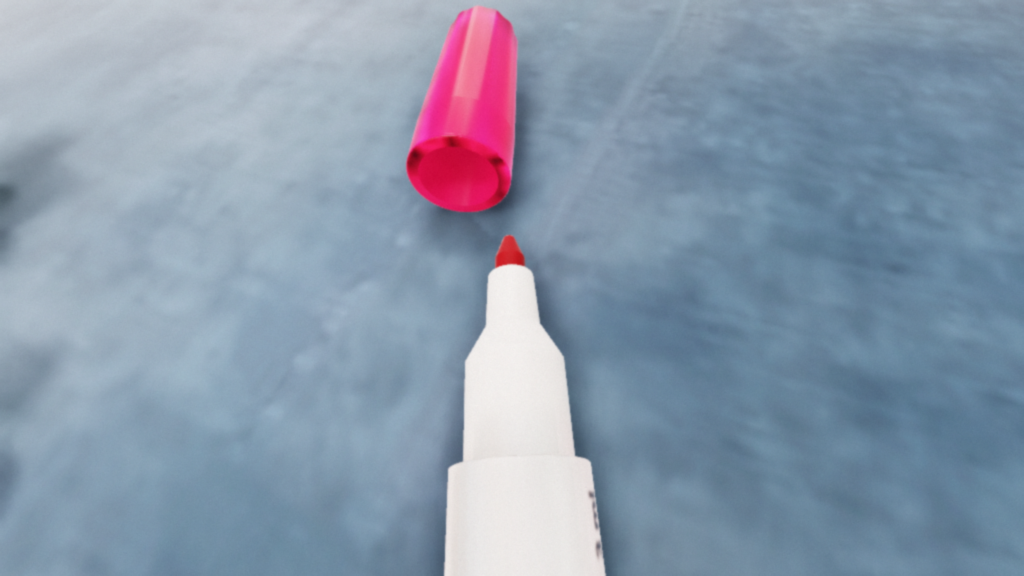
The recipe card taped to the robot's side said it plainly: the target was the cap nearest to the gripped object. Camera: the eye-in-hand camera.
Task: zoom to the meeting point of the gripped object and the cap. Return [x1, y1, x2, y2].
[380, 100, 730, 450]
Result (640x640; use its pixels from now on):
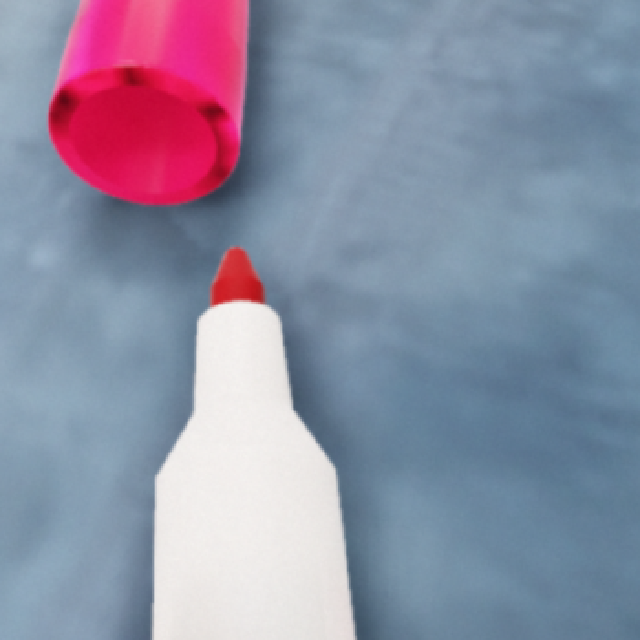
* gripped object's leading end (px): [235, 251]
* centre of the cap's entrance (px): [143, 144]
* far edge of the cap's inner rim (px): [141, 192]
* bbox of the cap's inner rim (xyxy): [70, 85, 216, 193]
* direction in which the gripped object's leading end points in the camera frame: [-0.04, -0.85, 0.52]
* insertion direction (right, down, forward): [0.07, -0.87, 0.50]
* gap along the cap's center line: 10 mm
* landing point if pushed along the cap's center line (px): [243, 163]
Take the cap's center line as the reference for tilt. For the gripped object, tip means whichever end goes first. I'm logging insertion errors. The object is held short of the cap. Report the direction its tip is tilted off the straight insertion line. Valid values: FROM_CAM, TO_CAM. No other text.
FROM_CAM
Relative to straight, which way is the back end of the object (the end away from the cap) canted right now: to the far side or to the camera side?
Camera side
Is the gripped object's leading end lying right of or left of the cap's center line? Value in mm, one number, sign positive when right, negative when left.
9
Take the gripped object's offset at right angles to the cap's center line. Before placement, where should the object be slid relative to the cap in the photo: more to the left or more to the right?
It should be slid more to the left.
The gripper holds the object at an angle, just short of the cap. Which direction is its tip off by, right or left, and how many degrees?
Left, 6 degrees
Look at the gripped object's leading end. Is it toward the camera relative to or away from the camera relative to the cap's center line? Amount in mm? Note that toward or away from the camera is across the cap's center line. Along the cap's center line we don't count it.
0 mm
